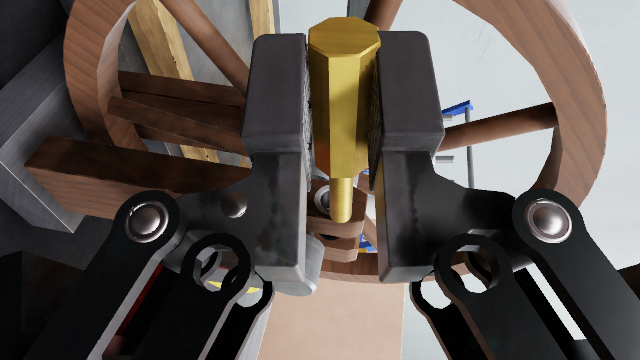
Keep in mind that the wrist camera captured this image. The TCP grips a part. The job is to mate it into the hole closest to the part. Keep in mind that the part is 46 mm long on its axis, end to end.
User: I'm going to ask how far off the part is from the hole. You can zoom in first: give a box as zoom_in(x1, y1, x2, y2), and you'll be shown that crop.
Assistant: zoom_in(270, 40, 460, 230)
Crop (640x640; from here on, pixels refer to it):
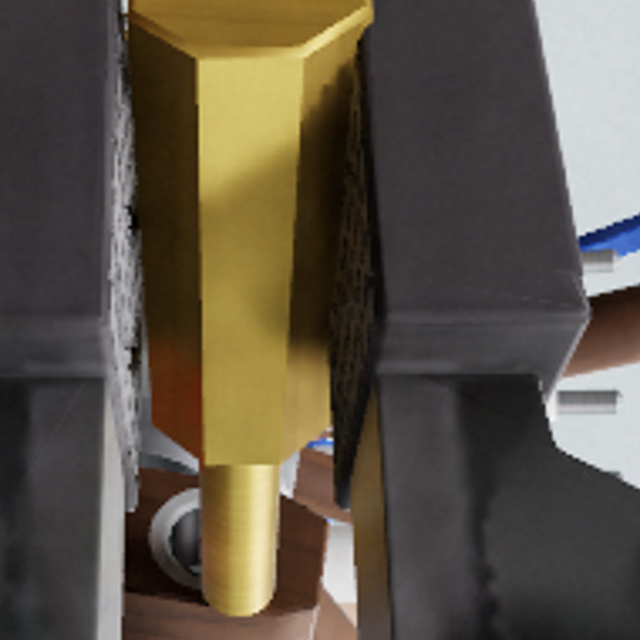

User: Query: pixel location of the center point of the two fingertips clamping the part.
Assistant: (233, 102)

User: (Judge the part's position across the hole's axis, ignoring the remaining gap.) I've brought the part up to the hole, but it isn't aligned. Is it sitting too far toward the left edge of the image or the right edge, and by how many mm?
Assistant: The right edge, 2 mm

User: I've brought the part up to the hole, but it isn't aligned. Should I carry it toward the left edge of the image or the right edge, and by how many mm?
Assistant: The left edge, 2 mm

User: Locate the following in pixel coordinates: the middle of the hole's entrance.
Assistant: (212, 538)

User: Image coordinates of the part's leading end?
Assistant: (237, 592)

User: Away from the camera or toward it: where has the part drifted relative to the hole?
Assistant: Toward it

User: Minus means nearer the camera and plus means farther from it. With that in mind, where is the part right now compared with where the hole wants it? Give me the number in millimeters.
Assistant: -5 mm

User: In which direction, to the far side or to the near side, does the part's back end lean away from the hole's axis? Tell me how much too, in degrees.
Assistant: far side, 1.2°

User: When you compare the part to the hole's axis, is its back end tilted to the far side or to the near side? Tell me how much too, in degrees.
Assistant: far side, 1.2°

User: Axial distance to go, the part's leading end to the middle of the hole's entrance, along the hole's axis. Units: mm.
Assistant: 0 mm

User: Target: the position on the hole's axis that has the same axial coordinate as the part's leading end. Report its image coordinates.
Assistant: (212, 535)

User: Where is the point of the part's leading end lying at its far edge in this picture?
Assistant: (238, 562)

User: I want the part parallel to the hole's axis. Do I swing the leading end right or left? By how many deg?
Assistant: left, 1.3°

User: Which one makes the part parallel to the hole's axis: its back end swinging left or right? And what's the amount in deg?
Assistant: right, 1.3°

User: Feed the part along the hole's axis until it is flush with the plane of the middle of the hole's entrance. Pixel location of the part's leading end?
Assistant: (237, 595)

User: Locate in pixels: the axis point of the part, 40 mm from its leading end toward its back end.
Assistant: (246, 104)
